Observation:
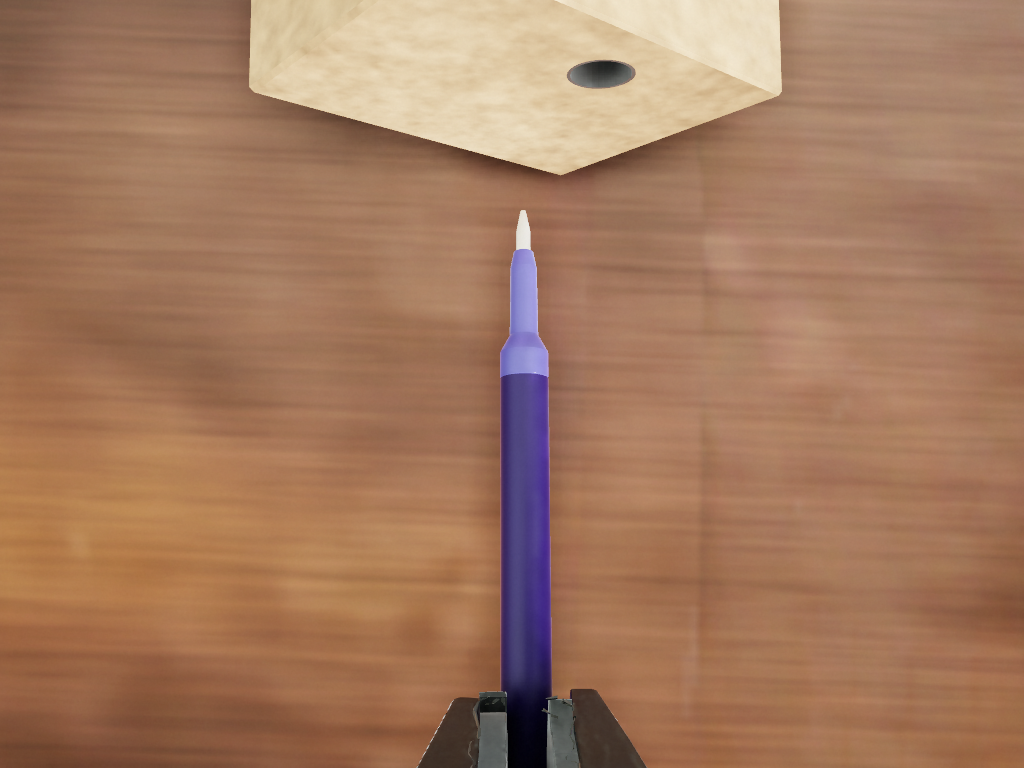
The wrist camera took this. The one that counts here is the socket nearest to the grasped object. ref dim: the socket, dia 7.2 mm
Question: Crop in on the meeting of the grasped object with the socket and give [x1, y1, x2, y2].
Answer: [290, 0, 810, 520]
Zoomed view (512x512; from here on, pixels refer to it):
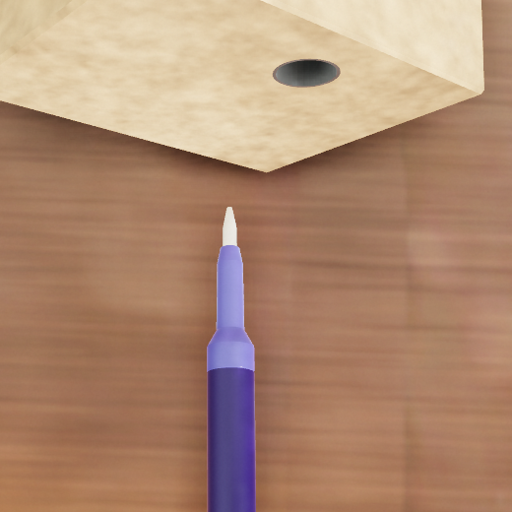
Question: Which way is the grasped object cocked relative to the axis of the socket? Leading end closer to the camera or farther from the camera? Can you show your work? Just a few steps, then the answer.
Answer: If it were straight, the grasped object would be seen about 74° from end-on
It's seen about 67° from end-on
Its rear end leans 74 - 67 = 7° closer to the camera, so its leading end points farther from the camera
So: Farther
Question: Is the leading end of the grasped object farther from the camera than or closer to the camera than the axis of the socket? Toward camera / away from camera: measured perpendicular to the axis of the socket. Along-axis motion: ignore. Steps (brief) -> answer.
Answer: Leading end at [229, 207], socket at [306, 73]
Gap along the axis ≈ 15.6 mm
Pushed straight in, it lands at [229, 80]
Its miss has a component of 4.6 px farther from the camera
Scale that way ≈ 3.53 px/mm
Offset = 4.6 / 3.53 = 1.3 mm
So: Farther
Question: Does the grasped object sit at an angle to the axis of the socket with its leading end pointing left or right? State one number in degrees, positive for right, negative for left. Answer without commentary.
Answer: 0
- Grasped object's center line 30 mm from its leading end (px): [231, 460]
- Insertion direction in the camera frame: [0.00, -1.00, 0.10]
